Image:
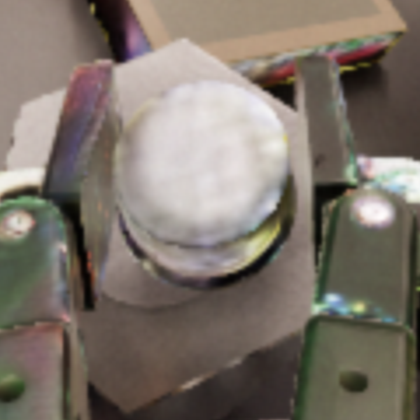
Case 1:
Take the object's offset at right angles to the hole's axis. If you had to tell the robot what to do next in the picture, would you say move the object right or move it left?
I'd say move it left.
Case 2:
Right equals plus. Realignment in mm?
-9.0 mm
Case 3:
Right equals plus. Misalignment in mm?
9.0 mm
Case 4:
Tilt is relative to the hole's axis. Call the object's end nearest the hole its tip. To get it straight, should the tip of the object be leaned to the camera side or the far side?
Lean it 6.2° to the far side.
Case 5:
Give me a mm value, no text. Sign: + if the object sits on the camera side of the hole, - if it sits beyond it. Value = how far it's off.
4.5
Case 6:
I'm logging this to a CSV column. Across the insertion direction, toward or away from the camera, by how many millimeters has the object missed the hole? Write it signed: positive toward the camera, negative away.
4.5
